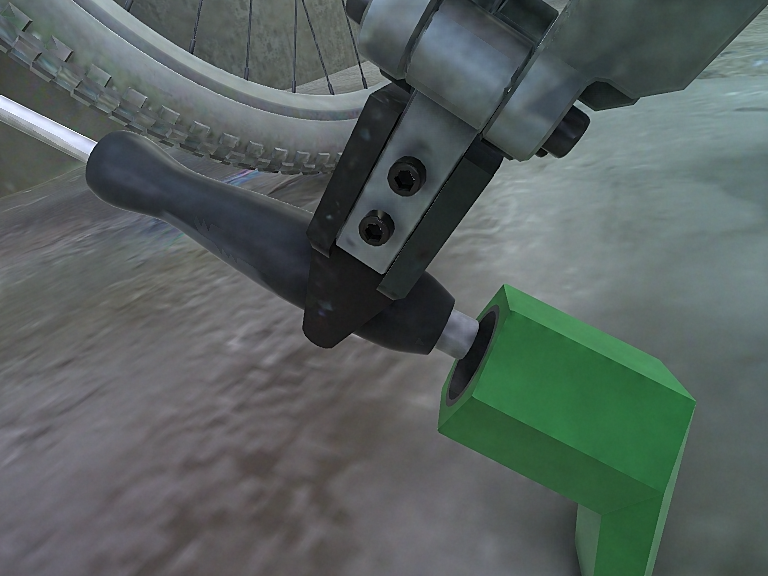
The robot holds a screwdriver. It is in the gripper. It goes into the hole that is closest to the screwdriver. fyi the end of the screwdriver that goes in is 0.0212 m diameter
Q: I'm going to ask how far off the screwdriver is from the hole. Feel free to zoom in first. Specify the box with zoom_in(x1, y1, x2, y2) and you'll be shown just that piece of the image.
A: zoom_in(220, 40, 650, 470)
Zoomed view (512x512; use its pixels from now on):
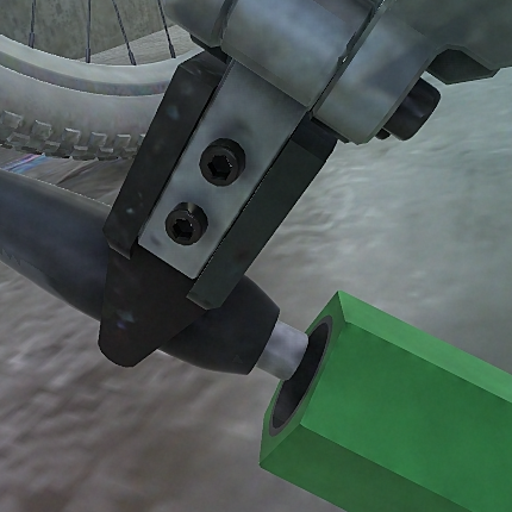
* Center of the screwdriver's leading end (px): (297, 358)
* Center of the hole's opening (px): (299, 374)
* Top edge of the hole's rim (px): (325, 322)
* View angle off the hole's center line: 78°
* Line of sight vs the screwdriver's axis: 79°
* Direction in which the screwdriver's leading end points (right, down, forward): [0.90, 0.44, -0.03]
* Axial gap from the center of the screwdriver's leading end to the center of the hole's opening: 1.2 mm
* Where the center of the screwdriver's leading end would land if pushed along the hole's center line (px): (302, 361)
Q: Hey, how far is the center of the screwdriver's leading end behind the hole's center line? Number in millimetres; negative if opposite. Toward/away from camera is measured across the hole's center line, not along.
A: 3.0
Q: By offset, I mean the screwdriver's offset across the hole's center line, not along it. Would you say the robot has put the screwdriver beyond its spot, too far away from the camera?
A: Yes
